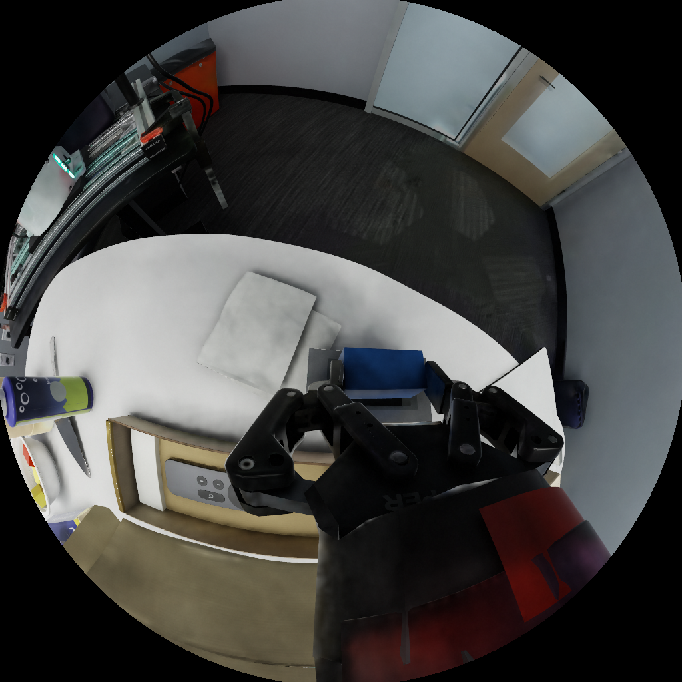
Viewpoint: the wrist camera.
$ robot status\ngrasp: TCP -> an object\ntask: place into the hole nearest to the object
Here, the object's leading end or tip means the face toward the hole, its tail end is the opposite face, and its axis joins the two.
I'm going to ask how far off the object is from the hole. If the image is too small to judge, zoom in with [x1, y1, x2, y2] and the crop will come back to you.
[300, 330, 440, 470]
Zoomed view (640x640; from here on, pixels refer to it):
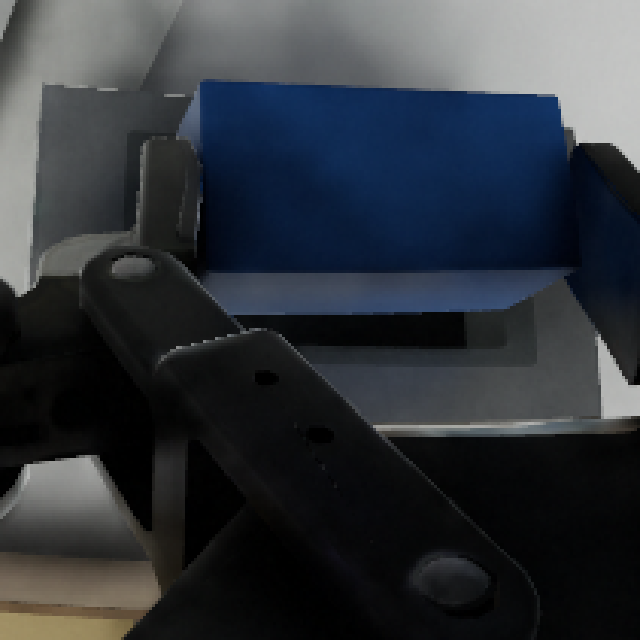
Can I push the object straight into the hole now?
No. Twist the object 2.8° clockwise, as seen from its tail end. Move the object 2 mm right and 2 mm down in the image. Then slide it straight in.
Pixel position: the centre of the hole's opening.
(338, 253)
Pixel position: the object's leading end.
(341, 232)
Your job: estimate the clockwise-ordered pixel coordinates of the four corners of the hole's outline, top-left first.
(162, 150), (493, 175), (506, 348), (156, 338)
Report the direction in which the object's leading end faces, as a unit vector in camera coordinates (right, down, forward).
[-0.18, 0.43, 0.88]
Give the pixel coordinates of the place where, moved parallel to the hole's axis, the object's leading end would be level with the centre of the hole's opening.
(328, 244)
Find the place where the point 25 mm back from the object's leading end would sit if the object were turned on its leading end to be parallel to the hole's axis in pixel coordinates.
(392, 186)
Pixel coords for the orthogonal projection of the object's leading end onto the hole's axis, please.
(351, 242)
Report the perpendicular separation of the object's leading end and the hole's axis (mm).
2 mm
